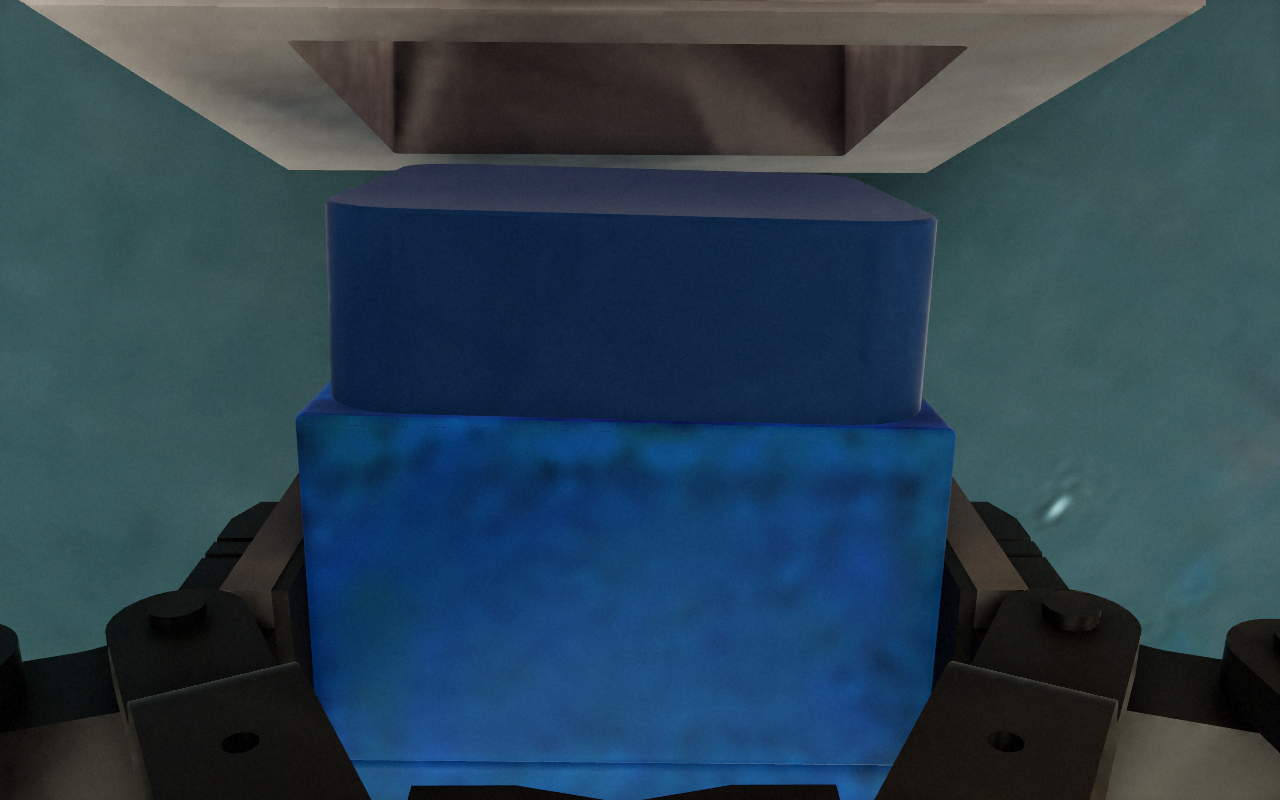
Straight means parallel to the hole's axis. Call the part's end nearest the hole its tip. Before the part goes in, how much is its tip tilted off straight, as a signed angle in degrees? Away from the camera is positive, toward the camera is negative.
-13.2°
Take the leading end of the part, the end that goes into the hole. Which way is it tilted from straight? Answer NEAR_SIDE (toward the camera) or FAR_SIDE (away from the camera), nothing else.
NEAR_SIDE
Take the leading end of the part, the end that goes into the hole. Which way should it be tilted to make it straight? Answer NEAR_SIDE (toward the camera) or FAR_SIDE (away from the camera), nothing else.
FAR_SIDE
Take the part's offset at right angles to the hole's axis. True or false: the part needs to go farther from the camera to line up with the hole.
True
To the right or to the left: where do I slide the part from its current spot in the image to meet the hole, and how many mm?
To the left, 0.8 mm
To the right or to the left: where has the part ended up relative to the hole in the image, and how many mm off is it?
To the right, 0.8 mm
